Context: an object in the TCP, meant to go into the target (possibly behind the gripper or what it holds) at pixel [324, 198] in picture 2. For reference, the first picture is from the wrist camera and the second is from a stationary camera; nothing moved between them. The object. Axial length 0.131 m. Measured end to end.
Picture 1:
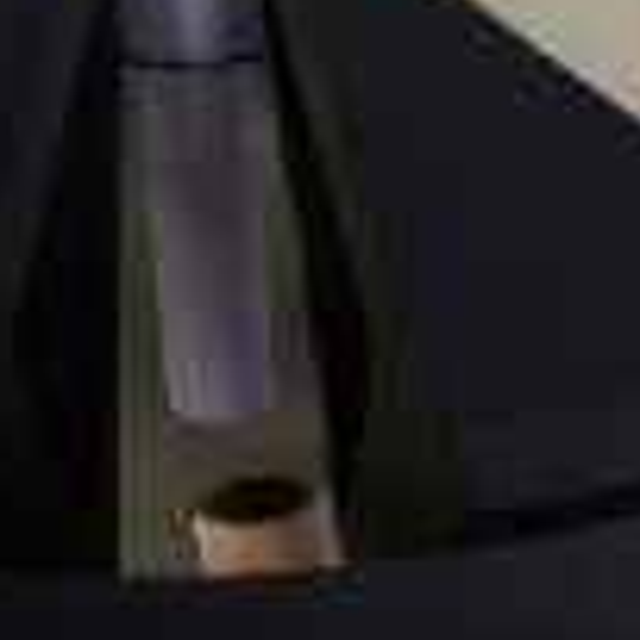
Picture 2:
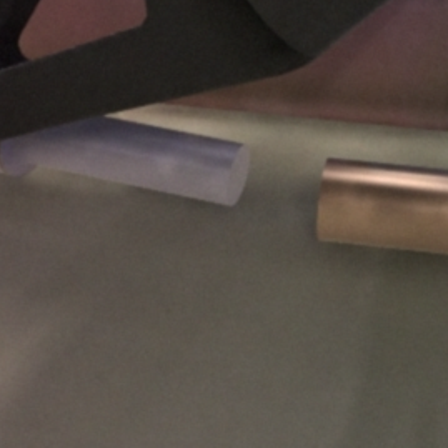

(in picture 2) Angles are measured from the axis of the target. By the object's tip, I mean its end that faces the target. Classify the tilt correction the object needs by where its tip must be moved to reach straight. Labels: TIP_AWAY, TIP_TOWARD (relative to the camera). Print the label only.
TIP_AWAY

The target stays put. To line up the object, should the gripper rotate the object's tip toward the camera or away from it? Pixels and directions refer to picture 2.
Rotate the tip 2° away from the camera.

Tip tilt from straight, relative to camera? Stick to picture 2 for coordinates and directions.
2° toward the camera.

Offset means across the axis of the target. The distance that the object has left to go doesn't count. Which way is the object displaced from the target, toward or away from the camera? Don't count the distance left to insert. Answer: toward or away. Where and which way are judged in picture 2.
toward

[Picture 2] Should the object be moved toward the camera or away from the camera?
away from the camera

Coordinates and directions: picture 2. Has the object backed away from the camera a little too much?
No

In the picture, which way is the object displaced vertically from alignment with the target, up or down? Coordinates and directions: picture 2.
Up

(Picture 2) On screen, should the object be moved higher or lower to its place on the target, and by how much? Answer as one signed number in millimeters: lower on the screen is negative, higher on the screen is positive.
-2 mm

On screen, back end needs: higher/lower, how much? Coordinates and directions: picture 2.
Lower, 5°

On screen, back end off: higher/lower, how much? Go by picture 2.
Higher, 5°
